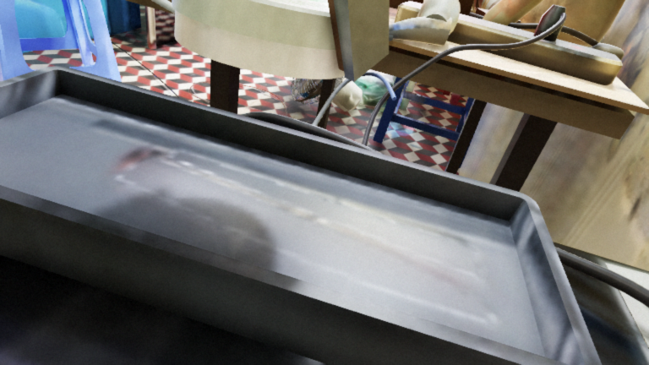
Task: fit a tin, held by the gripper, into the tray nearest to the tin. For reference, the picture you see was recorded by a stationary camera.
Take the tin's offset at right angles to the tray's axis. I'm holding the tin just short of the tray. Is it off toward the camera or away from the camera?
It's off away from the camera.
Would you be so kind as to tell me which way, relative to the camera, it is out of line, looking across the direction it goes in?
Away from the camera
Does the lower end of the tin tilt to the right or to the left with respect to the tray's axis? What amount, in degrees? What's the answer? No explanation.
3 deg left
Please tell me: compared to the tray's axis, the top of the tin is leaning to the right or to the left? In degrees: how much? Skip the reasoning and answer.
3 deg right
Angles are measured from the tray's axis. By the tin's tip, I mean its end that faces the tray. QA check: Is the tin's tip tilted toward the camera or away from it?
The tip is tilted 4° toward the camera.
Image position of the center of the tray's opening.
(240, 173)
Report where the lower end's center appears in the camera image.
(266, 50)
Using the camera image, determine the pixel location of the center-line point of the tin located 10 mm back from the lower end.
(270, 19)
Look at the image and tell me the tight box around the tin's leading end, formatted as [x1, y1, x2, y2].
[174, 27, 349, 79]
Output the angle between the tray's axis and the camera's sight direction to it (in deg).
57
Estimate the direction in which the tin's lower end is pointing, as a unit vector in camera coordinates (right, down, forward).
[-0.21, 0.85, 0.48]
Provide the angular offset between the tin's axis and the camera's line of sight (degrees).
78
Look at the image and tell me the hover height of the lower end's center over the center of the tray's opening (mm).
47.9
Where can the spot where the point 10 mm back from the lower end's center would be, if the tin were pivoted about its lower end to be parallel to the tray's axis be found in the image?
(269, 19)
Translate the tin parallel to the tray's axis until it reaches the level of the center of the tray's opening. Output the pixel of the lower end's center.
(255, 169)
